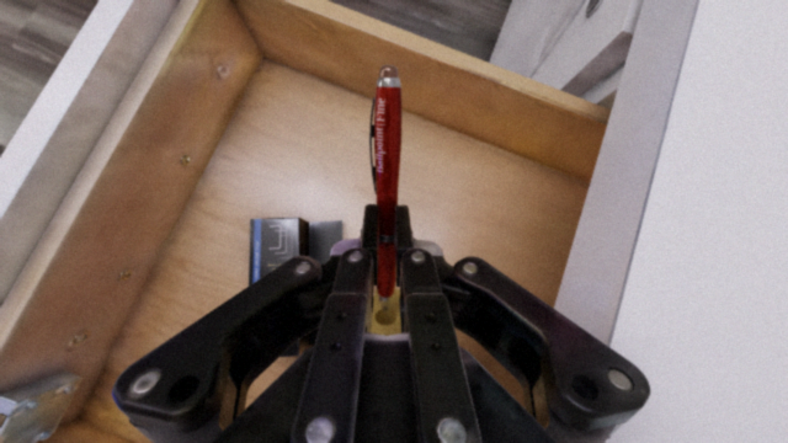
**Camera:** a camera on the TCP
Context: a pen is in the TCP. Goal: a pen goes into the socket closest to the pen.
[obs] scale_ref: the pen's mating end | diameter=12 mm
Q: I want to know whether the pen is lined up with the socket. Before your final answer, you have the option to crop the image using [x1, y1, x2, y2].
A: [310, 250, 440, 380]
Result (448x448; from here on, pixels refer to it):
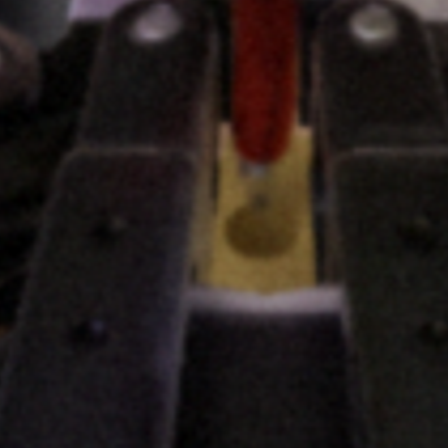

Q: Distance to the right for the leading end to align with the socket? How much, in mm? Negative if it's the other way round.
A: +0.2

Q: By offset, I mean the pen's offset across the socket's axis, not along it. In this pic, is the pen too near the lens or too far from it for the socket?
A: Too far

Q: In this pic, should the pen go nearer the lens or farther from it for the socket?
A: Nearer

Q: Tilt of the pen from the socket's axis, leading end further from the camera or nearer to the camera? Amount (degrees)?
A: nearer, 1°

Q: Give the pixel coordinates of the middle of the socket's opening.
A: (262, 229)

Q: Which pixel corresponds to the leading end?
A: (261, 210)

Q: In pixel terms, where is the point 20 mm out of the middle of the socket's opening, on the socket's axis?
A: (264, 142)

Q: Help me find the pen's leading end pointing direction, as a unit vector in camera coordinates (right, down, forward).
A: [-0.02, 0.90, 0.43]

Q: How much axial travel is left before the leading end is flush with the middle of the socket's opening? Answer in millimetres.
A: 1.2 mm

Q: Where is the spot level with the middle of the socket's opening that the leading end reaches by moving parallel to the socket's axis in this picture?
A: (261, 215)
